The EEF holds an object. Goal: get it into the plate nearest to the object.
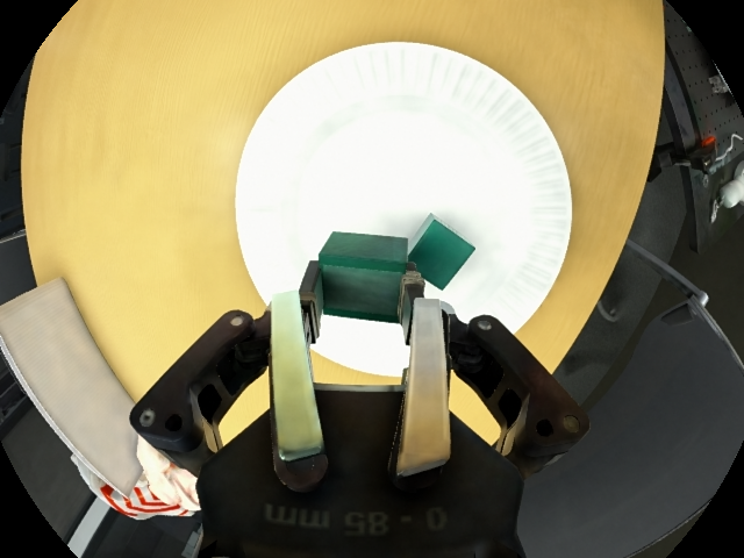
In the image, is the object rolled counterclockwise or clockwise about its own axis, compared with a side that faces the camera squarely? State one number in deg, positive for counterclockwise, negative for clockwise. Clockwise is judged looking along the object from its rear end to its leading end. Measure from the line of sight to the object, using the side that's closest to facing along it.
12

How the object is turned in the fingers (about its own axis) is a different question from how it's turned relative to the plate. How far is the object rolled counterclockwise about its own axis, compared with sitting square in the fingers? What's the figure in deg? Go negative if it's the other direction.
0

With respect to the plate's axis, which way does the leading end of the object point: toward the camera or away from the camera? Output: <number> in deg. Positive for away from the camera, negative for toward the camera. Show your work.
If it were straight, the object would be seen about 21° from end-on
It's seen about 32° from end-on
Its rear end leans 32 - 21 = 11° away from the camera, so its leading end points toward the camera
Answer: -11

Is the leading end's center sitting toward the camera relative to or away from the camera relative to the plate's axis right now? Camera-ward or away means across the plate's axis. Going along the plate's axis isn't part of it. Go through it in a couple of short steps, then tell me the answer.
Leading end at (369, 263), plate at (396, 223)
Gap along the axis ≈ 24.4 mm
Pushed straight in, it lands at (373, 250)
Its miss has a component of 31.2 px away from the camera
Scale that way ≈ 1.53 px/mm
Offset = 31.2 / 1.53 = 20.4 mm
Answer: away
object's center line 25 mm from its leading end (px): (361, 289)
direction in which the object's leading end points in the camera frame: [0.14, -0.55, 0.82]
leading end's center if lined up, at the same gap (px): (395, 233)
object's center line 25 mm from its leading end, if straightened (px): (363, 281)
